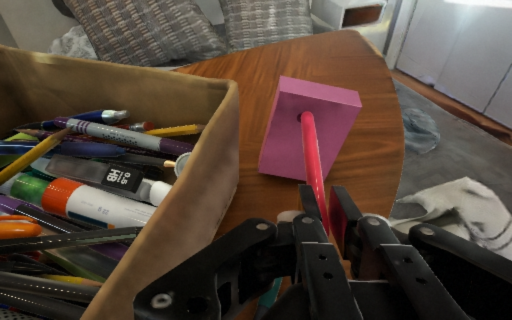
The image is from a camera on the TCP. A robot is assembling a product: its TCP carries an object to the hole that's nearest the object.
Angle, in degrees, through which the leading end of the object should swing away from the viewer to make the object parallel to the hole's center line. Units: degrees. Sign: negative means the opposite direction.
4

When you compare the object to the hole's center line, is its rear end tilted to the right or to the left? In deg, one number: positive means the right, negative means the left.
2

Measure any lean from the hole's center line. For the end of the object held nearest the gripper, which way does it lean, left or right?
right

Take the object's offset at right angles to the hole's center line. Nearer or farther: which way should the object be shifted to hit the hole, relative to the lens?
Farther

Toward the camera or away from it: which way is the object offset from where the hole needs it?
Toward

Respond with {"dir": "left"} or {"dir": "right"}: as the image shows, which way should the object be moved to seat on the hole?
{"dir": "left"}

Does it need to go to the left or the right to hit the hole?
left
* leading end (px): (306, 114)
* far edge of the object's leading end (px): (307, 119)
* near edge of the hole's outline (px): (303, 112)
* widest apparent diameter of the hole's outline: 14 px
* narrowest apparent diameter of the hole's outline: 11 px
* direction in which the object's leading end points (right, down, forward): [0.04, -0.73, 0.68]
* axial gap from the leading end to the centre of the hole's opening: 9.5 mm
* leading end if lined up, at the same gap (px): (303, 125)
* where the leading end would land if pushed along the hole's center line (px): (306, 107)
